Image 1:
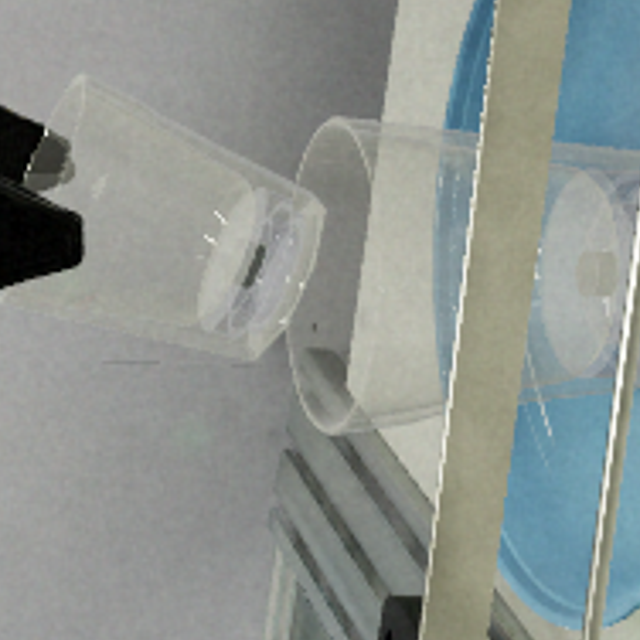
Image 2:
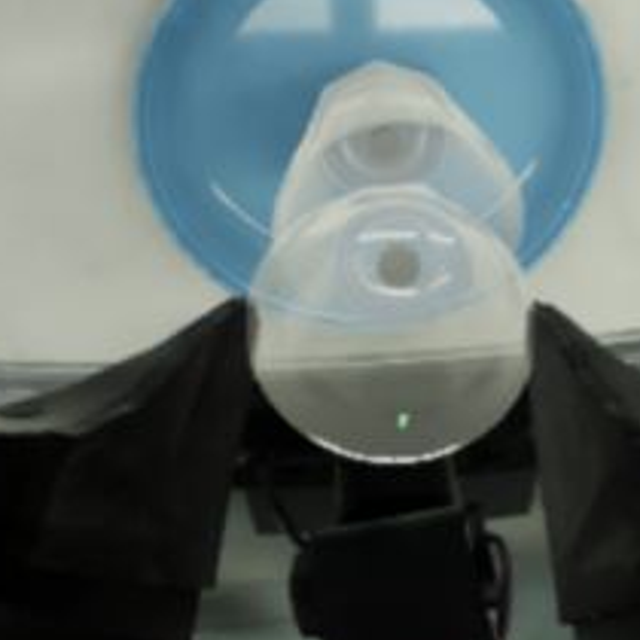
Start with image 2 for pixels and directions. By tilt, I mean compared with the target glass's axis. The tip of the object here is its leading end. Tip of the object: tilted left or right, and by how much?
Right by 4.4°
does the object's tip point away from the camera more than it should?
yes
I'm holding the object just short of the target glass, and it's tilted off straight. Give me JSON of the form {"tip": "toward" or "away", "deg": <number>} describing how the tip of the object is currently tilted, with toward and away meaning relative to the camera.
{"tip": "away", "deg": 19.7}
